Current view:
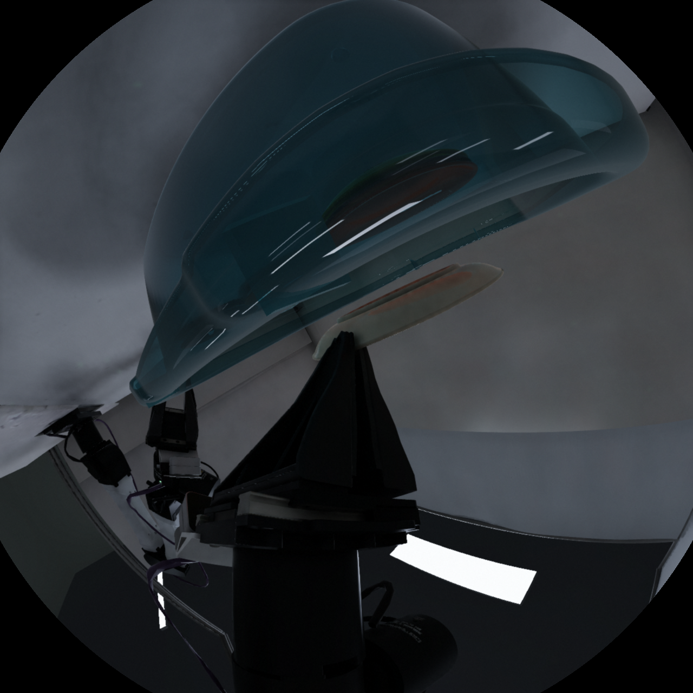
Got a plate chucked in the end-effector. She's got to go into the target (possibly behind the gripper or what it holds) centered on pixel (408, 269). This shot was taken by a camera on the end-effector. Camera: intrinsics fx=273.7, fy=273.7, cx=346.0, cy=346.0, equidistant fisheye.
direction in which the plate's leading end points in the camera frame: [-0.44, -0.89, -0.12]
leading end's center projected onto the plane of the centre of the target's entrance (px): (390, 278)
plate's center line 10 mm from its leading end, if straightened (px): (402, 302)
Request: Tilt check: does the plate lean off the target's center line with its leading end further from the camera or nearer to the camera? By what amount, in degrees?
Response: 1° further
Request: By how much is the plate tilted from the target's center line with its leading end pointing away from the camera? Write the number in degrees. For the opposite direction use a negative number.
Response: 1
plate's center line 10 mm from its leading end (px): (402, 302)
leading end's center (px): (396, 290)
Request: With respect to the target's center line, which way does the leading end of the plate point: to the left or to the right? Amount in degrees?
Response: 1° right
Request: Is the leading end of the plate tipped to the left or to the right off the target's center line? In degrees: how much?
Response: 1° right
